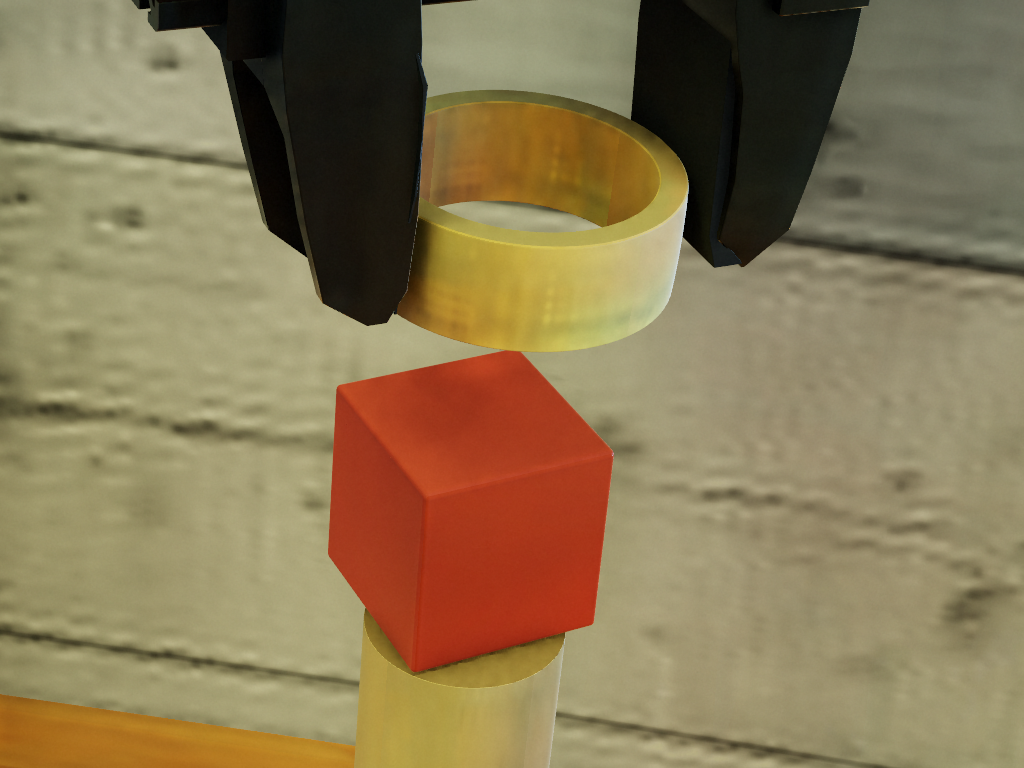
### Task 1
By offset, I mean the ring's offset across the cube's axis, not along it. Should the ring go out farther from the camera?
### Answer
Yes
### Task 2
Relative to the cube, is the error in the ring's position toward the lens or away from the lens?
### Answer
Toward the lens
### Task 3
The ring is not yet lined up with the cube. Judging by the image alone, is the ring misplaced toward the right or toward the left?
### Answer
Toward the right
